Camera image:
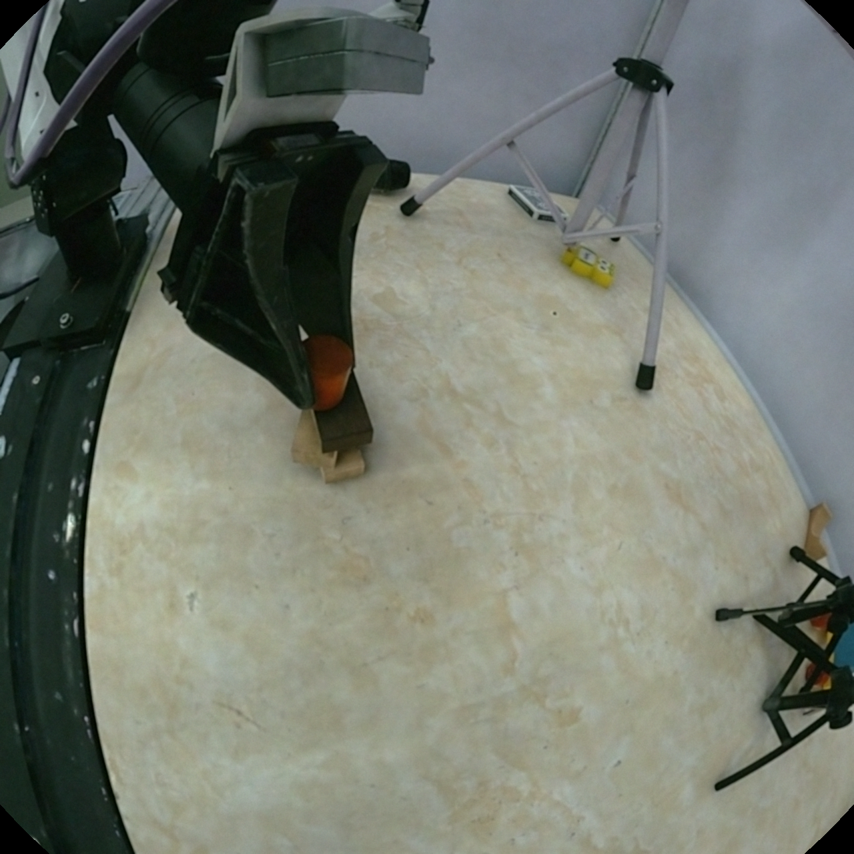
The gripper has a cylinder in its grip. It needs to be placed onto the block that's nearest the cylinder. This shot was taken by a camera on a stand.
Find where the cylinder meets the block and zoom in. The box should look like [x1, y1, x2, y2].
[190, 320, 400, 530]
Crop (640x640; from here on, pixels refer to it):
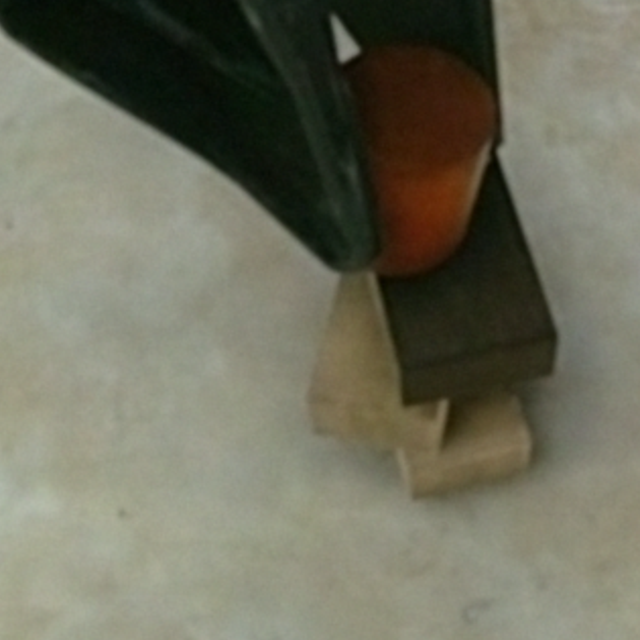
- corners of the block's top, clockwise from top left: (337, 118), (481, 94), (562, 337), (397, 372)
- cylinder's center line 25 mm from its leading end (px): (407, 120)
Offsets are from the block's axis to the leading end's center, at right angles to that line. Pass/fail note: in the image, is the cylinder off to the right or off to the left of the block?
Off to the left
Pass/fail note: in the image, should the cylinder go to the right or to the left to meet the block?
To the right
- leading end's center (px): (387, 212)
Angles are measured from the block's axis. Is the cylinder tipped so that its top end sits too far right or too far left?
right
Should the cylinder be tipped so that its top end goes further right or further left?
left
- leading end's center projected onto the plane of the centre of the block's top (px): (388, 225)
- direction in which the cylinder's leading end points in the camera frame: [-0.34, 0.55, 0.76]
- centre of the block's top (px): (441, 220)
